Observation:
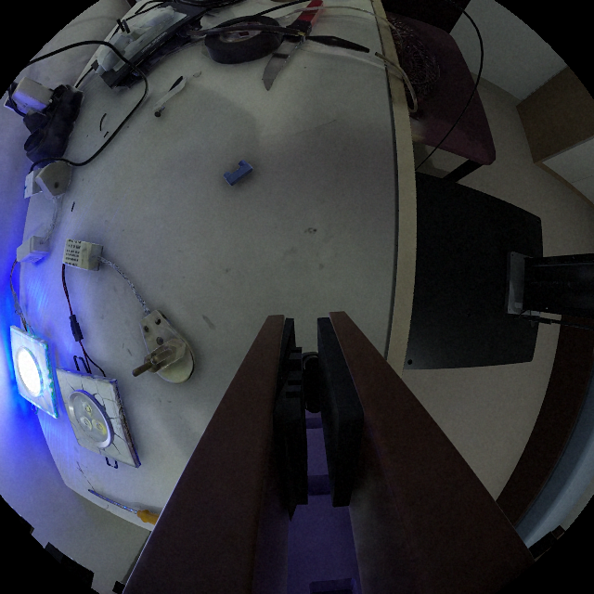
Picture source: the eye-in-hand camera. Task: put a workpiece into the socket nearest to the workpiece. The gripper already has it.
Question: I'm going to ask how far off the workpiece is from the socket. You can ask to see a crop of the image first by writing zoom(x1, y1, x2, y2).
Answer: zoom(200, 340, 410, 550)
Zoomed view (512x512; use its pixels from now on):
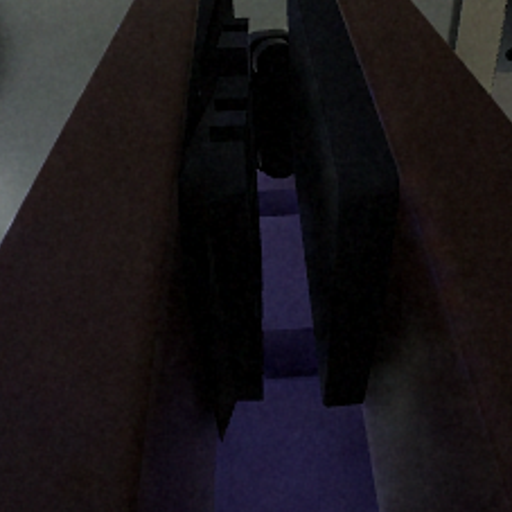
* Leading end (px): (277, 170)
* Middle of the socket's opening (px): (297, 351)
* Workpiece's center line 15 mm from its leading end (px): (272, 53)
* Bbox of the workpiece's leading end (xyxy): [251, 158, 300, 182]
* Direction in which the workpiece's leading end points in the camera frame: [0.05, 1.00, 0.06]
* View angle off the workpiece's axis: 59.9 degrees
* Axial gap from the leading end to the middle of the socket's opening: 34.1 mm
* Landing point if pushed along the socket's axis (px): (282, 361)
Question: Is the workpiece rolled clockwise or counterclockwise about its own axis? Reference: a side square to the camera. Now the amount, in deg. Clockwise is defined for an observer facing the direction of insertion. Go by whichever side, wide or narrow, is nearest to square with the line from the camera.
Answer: Counterclockwise, 12.7 degrees
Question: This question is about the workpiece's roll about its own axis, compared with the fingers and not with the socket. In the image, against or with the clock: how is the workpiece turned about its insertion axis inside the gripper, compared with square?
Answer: against the clock
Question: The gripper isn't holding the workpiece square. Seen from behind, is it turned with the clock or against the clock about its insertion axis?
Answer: It's turned against the clock.
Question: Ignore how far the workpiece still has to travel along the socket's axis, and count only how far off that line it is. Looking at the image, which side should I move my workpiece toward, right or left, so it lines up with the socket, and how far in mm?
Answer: Right, 2.2 mm
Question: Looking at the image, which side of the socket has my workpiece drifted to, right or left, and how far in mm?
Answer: Left, 2.2 mm
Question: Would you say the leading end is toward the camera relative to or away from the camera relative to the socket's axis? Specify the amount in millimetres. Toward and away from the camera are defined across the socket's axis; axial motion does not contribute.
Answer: Toward, 1.9 mm
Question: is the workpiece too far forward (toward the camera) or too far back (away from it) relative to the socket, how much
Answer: too far forward, 1.9 mm
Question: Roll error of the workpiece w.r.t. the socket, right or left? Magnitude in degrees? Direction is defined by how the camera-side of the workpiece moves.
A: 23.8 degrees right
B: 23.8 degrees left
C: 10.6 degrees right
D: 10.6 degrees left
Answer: C
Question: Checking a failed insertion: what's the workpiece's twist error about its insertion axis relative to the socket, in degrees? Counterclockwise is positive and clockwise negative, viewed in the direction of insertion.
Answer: 10.6°
